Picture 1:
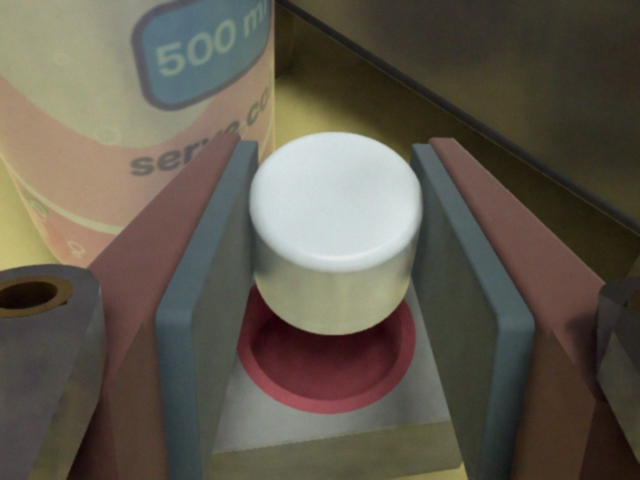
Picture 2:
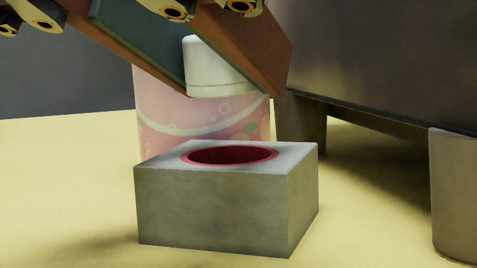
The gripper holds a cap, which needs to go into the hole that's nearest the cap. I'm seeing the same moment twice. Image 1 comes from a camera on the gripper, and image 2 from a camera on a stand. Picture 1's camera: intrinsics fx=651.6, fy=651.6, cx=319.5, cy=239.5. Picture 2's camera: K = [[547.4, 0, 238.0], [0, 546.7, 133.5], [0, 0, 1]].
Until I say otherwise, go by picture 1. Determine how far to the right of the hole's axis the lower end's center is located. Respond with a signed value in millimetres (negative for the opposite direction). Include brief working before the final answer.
Lower end at (332, 265), hole at (325, 328)
Gap along the axis ≈ 23.3 mm
Pushed straight in, it lands at (326, 336)
Its miss has a component of 1.6 px right
Scale that way ≈ 5.05 px/mm
Offset = 1.6 / 5.05 = 0.3 mm
Answer: 0.3
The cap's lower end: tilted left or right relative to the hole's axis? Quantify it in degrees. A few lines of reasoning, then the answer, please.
Lower end at (332, 265)
20 mm back along its center line: (336, 191)
If it were straight, that would be at (338, 183)
The difference has a component of 2.0 px left
At about 6.9 px/mm, that's 2.0 / 6.9 = 0.3 mm
Its back end leans asin(0.3 / 20) = 1° that way, so its lower end points right
Answer: 1° right
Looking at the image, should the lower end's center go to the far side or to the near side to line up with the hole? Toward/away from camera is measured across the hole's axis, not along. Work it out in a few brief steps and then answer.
Picture 1: lower end at (332, 265), hole at (325, 328)
Picture 2: lower end at (224, 90), hole at (229, 154)
Let g be the gap along the axis, d the offset away from picture 1's camera, and s the offset to the right in picture 1
s ≈ 0.3 mm
In picture 1 it looks 10.6 mm out along the axis: 0.52 g + 0.85 d = 10.6
In picture 2 it looks 22.4 mm out along the axis: 0.98 g + 0.18 d - 0.12 s = 22.4
Solving: g = 23.2 mm, d = -1.7 mm
Answer: Far side
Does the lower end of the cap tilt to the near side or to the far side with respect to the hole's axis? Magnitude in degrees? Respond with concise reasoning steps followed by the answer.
If it were straight, the cap would be seen about 37° from end-on
It's seen about 32° from end-on
Its back end leans 37 - 32 = 5° to the near side, so its lower end points to the far side
Answer: 5° to the far side
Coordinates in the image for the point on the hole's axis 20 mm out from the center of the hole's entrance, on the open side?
(330, 268)
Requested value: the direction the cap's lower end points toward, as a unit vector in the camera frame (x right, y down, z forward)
[-0.01, 0.57, 0.82]
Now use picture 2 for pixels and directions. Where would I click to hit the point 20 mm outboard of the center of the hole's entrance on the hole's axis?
(227, 99)
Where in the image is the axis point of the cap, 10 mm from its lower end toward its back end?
(221, 62)
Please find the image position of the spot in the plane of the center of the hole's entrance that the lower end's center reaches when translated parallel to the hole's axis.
(227, 155)
